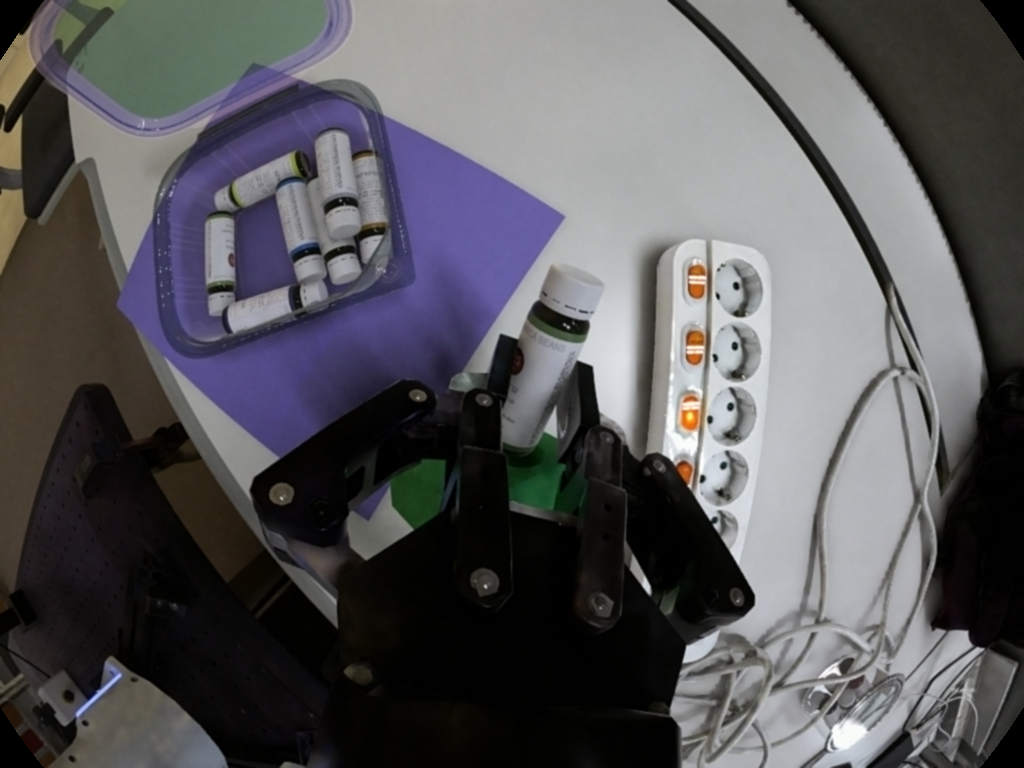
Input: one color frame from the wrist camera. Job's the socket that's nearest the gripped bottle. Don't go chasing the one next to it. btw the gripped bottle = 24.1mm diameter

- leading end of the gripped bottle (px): (508, 440)
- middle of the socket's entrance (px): (518, 453)
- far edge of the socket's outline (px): (519, 440)
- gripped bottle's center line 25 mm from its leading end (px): (528, 395)
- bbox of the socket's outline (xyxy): [492, 440, 545, 467]
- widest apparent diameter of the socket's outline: 54 px
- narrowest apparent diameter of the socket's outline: 26 px
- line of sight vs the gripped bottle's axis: 54°
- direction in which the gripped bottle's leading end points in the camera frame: [-0.32, 0.82, 0.48]
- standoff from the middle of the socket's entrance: 11.6 mm
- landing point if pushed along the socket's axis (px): (506, 463)
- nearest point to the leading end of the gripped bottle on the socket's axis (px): (520, 431)
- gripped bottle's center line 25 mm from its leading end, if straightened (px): (513, 387)

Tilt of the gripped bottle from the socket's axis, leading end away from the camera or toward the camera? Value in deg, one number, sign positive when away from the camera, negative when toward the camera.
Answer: 9

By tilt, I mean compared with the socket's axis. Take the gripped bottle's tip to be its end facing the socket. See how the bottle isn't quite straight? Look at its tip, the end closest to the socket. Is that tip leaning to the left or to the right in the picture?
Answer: Left

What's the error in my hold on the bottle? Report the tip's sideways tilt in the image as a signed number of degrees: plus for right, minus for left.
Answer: -15°

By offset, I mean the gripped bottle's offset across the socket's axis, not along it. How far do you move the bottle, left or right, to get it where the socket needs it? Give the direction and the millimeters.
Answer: 5.1 mm right

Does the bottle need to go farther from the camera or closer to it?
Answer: Farther from the camera, by 9.8 mm.

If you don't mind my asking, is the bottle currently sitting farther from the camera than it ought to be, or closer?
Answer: closer
